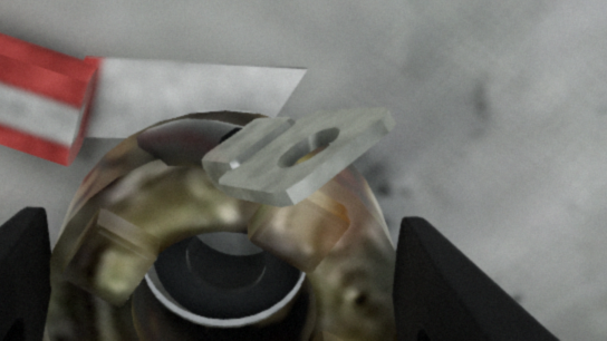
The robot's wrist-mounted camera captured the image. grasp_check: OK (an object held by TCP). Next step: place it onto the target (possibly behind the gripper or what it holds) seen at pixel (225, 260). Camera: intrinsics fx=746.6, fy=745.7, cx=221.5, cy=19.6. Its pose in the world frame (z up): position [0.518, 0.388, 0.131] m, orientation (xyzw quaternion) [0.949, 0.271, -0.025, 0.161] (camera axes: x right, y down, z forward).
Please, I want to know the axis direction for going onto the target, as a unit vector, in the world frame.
[0.00, 0.00, -1.00]
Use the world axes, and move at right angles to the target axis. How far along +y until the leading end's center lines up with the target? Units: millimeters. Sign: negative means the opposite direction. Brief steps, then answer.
Move right ≈ 0.5 mm, along [0.94, 0.34, 0.00]
Move to the far side ≈ 4.1 mm, along [0.34, -0.94, 0.00]
y: 0.5 × 0.34 + 4.1 × -0.94 = -3.7 mm
Answer: -3.7
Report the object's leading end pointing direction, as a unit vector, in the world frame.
[-0.11, -0.05, -0.99]
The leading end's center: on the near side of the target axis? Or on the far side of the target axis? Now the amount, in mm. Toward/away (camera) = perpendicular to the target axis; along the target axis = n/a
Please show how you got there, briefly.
Leading end at [224, 250], target at [225, 260]
Gap along the axis ≈ 3.3 mm
Pushed straight on, it lands at [227, 239]
Its miss has a component of 20.4 px to the near side
Scale that way ≈ 4.93 px/mm
Offset = 20.4 / 4.93 = 4.1 mm
Answer: near side, 4.1 mm
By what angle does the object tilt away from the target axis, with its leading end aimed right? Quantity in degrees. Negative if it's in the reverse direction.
-7
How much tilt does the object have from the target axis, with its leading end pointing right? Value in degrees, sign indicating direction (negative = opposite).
-7
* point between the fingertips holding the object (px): [222, 245]
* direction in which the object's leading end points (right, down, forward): [0.01, -0.31, 0.95]
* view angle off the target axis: 36 degrees
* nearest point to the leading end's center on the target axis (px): [223, 272]
